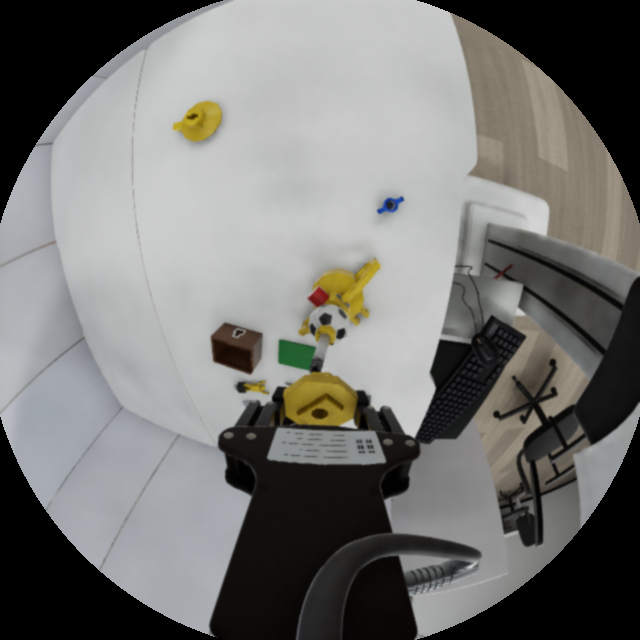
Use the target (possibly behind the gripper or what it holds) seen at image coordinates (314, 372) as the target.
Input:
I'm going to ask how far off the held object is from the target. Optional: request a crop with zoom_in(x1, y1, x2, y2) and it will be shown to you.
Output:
zoom_in(270, 320, 370, 420)
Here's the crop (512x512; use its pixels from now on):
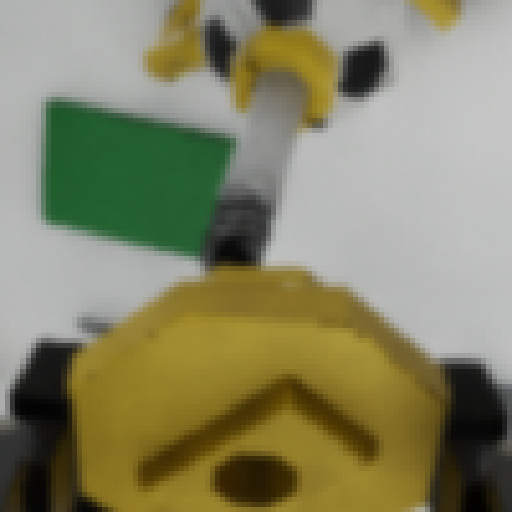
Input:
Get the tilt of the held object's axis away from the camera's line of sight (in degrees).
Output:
44 degrees
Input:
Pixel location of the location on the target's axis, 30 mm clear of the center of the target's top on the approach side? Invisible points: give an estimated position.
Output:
(185, 407)
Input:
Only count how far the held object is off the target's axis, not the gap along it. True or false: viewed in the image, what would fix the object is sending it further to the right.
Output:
False
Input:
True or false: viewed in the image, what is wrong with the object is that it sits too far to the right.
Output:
True
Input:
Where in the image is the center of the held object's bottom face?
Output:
(258, 339)
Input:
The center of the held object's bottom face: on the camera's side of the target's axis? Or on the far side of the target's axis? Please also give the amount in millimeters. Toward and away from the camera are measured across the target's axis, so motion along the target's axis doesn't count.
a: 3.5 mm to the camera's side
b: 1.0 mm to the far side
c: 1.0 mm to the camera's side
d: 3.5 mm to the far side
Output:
a
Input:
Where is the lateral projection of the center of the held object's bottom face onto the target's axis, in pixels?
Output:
(205, 341)
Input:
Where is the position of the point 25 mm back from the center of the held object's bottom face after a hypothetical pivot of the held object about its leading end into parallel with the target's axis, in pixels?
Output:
(224, 470)
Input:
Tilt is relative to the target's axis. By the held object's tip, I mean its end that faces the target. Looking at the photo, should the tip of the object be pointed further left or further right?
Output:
It should be pointed further right.
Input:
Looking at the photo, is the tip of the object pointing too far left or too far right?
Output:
It's pointing too far left.
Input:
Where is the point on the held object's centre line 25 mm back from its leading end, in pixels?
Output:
(255, 471)
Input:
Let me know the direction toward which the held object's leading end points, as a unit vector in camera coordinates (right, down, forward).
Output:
[0.02, -0.46, 0.89]
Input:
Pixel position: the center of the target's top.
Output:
(227, 268)
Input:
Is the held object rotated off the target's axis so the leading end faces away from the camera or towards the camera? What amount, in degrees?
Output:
away, 2 degrees
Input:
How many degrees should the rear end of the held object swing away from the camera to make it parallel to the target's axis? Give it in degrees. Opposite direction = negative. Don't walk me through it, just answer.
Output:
2
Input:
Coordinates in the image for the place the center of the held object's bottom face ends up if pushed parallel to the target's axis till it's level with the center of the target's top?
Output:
(277, 265)
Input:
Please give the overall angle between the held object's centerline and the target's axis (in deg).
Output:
9 degrees
